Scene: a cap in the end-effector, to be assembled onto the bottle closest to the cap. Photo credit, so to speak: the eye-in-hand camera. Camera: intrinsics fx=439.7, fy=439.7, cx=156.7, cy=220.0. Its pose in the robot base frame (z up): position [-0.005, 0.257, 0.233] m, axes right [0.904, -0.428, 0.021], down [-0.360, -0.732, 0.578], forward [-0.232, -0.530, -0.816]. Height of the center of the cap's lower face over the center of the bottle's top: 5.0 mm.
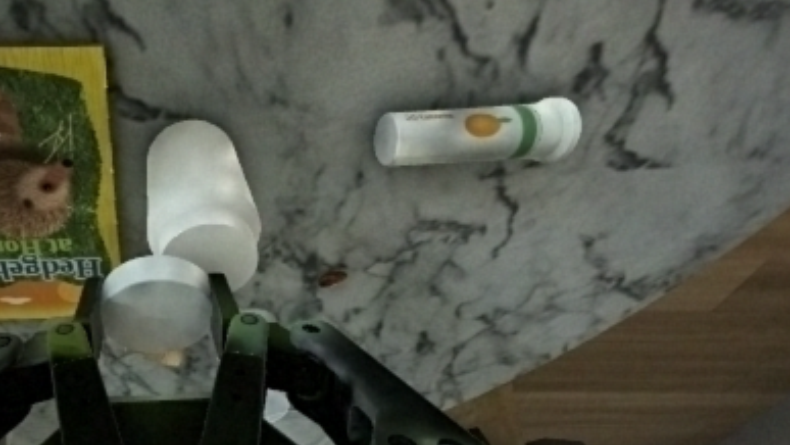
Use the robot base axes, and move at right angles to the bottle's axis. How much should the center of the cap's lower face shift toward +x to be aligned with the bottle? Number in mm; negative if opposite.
+25.3

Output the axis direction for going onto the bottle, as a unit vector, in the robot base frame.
[0.00, 0.00, -1.00]

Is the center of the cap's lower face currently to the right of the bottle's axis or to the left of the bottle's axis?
Left

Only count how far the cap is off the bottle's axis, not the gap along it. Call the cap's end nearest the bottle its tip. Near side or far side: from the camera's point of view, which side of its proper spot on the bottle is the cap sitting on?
Far side

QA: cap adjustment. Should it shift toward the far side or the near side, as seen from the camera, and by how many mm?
Near side, 10.6 mm

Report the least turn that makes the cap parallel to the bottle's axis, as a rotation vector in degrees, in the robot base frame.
[-4, 1, 0]
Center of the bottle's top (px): (209, 263)
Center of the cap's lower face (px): (156, 295)
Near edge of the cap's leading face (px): (150, 255)
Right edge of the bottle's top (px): (258, 258)
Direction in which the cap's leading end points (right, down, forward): [-0.03, -0.63, 0.77]
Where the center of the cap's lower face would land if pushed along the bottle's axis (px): (156, 286)
